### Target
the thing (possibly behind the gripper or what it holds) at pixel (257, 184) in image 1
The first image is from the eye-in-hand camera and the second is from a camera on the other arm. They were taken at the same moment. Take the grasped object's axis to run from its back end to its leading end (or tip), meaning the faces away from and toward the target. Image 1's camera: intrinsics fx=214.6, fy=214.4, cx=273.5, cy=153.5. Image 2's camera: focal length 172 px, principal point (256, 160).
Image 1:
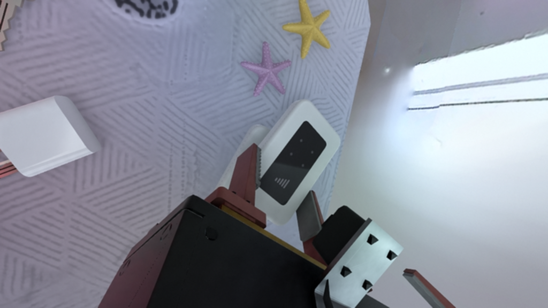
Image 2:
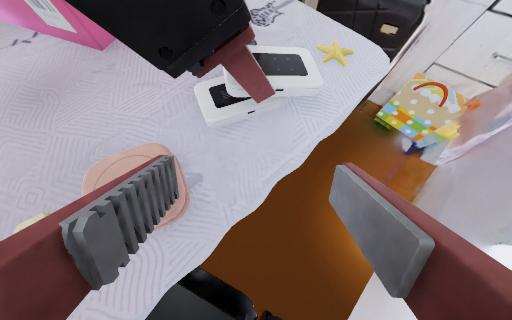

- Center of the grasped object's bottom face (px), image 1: (286, 160)
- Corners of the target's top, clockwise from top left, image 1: (258, 121), (307, 152), (257, 239), (202, 219)
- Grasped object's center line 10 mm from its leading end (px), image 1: (292, 162)
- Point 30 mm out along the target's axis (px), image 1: (268, 196)
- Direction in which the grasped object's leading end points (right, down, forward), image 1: [-0.46, -0.09, 0.88]
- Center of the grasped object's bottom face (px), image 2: (270, 76)
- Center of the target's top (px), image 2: (241, 89)
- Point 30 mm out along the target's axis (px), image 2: (239, 64)
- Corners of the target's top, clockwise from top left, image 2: (191, 83), (269, 62), (291, 95), (206, 122)
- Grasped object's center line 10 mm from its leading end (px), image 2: (272, 67)
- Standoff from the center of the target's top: 12.4 mm
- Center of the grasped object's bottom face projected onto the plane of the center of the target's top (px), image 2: (269, 85)
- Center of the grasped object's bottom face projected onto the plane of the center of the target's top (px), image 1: (280, 157)

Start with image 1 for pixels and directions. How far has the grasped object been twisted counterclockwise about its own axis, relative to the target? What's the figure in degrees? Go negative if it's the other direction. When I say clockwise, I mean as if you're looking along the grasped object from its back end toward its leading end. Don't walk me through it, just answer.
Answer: -12

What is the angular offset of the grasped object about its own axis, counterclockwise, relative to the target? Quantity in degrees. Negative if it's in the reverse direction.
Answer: -12

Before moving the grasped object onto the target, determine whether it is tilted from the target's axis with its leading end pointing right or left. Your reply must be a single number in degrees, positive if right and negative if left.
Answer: -6

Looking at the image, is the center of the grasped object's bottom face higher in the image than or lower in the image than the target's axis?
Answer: Higher

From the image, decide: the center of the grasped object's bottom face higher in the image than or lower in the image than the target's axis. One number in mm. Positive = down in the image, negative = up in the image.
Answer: -22.6

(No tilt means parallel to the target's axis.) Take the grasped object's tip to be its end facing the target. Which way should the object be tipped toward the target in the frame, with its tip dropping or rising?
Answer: rising

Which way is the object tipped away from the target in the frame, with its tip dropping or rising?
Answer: dropping

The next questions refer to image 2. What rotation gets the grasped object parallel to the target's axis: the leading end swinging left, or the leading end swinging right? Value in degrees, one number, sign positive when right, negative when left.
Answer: +9

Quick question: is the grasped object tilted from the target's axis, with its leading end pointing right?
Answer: No
